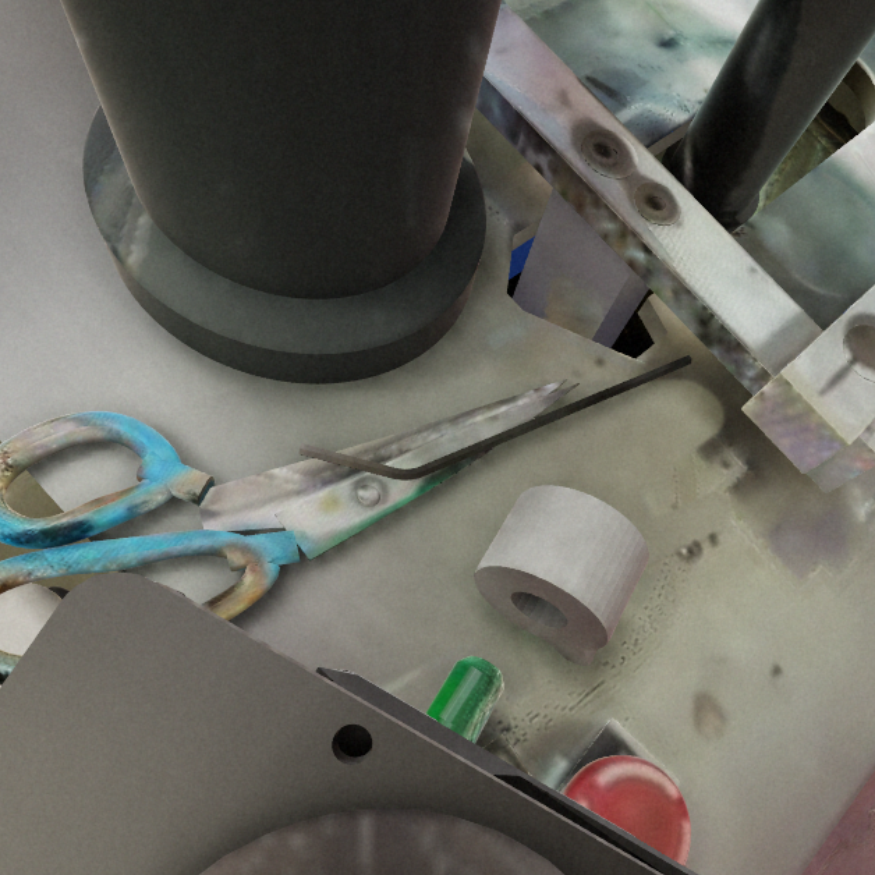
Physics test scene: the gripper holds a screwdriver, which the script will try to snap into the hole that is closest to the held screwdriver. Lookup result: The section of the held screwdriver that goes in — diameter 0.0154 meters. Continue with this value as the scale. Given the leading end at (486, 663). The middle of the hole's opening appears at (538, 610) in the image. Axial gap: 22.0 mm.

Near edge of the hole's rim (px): (545, 600)

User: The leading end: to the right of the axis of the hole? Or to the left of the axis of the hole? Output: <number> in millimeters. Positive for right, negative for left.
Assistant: -6

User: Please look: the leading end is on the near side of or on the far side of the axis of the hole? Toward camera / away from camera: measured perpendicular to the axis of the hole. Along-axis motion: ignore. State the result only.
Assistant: Near side

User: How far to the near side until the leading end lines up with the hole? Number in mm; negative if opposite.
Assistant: -2
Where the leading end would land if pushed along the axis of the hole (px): (522, 598)
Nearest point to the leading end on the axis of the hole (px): (503, 675)

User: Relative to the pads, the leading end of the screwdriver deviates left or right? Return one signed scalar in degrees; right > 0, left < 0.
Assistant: +0.2
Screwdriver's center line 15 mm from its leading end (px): (460, 710)

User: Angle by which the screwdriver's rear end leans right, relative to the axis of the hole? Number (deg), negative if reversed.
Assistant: 0.0
